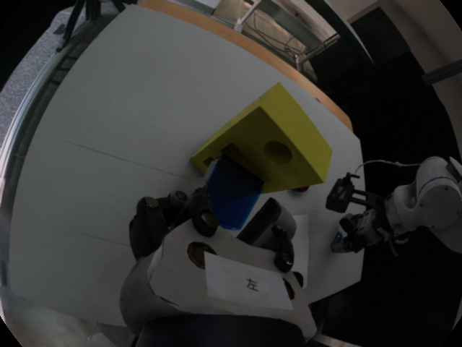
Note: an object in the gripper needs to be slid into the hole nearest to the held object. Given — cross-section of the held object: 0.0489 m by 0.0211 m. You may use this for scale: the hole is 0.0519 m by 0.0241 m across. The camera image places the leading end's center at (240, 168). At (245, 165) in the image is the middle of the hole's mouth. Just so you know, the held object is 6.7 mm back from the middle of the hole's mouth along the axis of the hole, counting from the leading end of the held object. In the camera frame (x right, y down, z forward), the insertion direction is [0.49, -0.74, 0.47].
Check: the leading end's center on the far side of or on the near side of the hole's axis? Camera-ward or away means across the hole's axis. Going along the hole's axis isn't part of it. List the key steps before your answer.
Leading end at (240, 168), hole at (245, 165)
Gap along the axis ≈ 6.7 mm
Pushed straight in, it lands at (244, 163)
Its miss has a component of 1.7 px to the near side
Scale that way ≈ 0.58 px/mm
Offset = 1.7 / 0.58 = 2.9 mm
Answer: Near side
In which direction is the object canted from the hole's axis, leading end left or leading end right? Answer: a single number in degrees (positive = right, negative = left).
-5
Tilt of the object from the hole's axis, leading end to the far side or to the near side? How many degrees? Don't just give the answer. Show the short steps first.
If it were straight, the object would be seen about 59° from end-on
It's seen about 71° from end-on
Its back end leans 71 - 59 = 12° to the far side, so its leading end points to the near side
Answer: 12 degrees to the near side
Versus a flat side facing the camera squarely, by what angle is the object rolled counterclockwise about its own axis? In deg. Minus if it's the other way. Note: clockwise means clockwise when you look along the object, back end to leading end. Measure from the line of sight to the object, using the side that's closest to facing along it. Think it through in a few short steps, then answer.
Across its leading end, its midline runs from (220, 154) to (259, 181)
Square to the camera, that would run from (218, 156) to (263, 180)
So it's rolled about 21° clockwise
Answer: -21
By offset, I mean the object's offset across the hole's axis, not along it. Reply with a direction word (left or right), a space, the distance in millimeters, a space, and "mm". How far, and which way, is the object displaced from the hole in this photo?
left 2.0 mm
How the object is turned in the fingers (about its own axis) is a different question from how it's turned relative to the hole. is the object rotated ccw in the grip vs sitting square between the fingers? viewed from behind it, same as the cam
no
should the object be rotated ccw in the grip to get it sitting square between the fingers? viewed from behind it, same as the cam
yes
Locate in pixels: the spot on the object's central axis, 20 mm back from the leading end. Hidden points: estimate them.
(231, 187)
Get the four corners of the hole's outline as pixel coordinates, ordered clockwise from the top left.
(219, 150), (232, 142), (271, 181), (255, 185)
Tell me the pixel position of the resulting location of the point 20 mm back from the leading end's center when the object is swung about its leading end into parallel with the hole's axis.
(229, 185)
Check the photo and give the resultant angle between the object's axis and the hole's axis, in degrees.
13
